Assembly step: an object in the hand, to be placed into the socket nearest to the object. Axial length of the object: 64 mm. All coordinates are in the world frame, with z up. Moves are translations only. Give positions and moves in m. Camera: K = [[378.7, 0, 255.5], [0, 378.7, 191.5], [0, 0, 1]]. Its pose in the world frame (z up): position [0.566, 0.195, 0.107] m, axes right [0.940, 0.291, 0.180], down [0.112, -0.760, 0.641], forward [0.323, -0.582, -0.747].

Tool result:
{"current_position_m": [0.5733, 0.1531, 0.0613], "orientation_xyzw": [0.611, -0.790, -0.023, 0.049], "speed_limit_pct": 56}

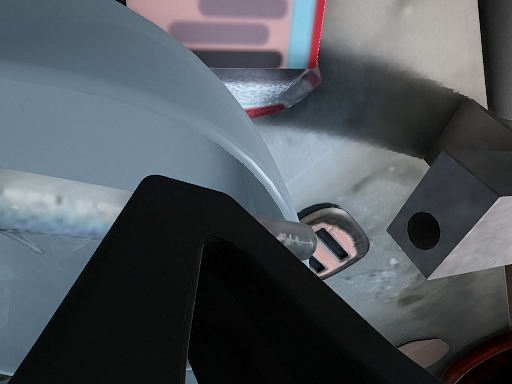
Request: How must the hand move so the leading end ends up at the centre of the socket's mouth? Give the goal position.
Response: [0.6070, 0.1532, 0.0543]
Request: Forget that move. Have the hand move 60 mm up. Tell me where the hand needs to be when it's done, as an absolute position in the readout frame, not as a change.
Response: [0.5733, 0.1531, 0.1213]
